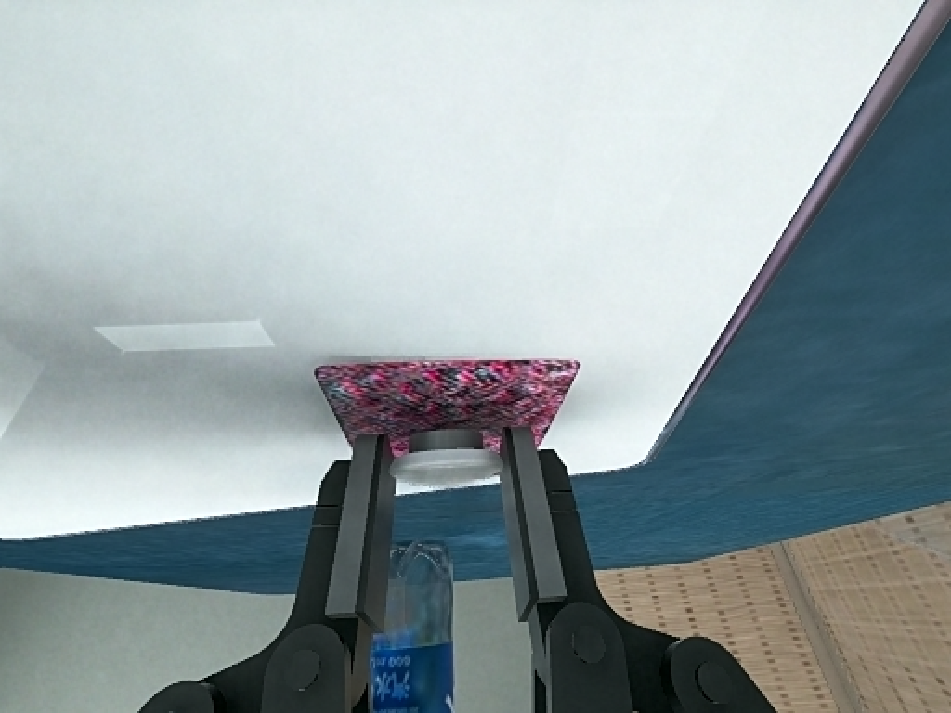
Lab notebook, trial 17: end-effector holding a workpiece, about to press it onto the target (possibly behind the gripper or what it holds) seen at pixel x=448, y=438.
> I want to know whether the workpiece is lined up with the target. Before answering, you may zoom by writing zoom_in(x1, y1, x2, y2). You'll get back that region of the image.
zoom_in(120, 40, 710, 630)
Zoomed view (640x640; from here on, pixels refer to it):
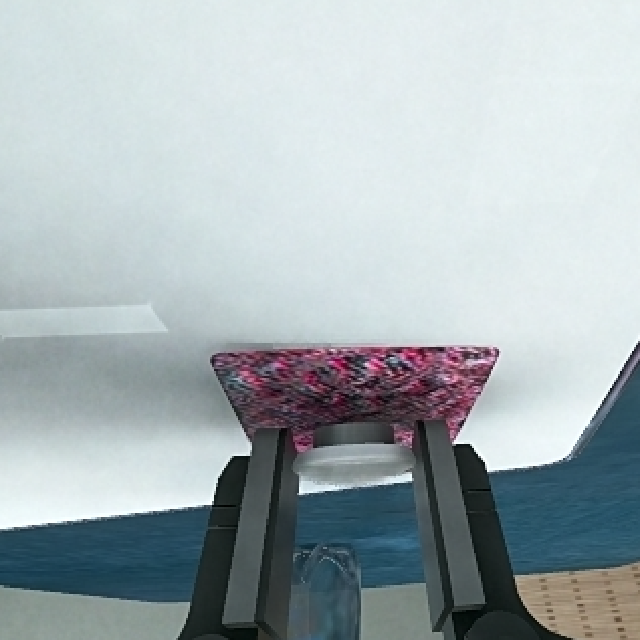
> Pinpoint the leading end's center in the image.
(353, 430)
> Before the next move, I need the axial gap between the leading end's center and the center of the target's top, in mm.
4.2 mm
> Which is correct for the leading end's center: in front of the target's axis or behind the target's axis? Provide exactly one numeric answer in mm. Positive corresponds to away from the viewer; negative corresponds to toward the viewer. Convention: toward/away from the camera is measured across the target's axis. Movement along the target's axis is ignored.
-12.2
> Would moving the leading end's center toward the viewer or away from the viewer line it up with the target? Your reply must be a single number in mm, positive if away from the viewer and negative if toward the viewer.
+12.2
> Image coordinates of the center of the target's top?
(356, 432)
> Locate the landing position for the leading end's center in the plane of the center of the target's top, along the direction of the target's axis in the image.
(353, 414)
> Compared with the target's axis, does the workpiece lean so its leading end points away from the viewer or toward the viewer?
Toward
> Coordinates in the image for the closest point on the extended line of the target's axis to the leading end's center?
(356, 447)
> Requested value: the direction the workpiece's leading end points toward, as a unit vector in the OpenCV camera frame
[-0.06, -0.93, 0.36]
